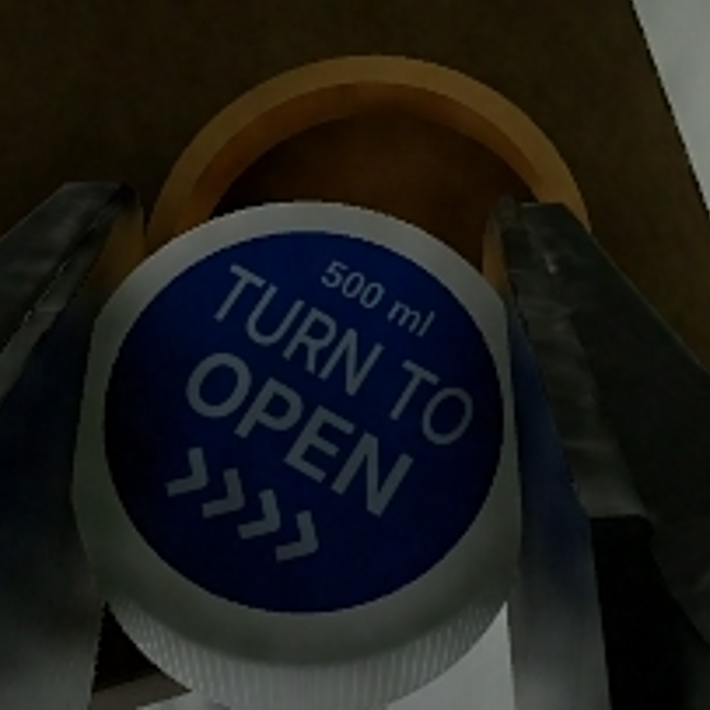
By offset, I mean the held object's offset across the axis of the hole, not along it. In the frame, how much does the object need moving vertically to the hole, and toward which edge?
19.7 mm, toward the top edge

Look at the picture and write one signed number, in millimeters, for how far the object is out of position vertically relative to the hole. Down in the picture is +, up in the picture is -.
+19.7 mm

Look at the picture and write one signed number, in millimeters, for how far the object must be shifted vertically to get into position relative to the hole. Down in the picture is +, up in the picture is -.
-19.7 mm

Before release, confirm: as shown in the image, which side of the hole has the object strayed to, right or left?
Left

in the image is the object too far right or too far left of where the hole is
too far left

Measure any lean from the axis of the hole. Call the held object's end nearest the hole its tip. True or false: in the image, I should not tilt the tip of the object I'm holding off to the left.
True

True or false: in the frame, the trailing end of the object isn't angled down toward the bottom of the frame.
True

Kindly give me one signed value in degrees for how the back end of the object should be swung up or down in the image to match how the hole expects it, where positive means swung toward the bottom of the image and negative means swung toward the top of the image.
+11.1°
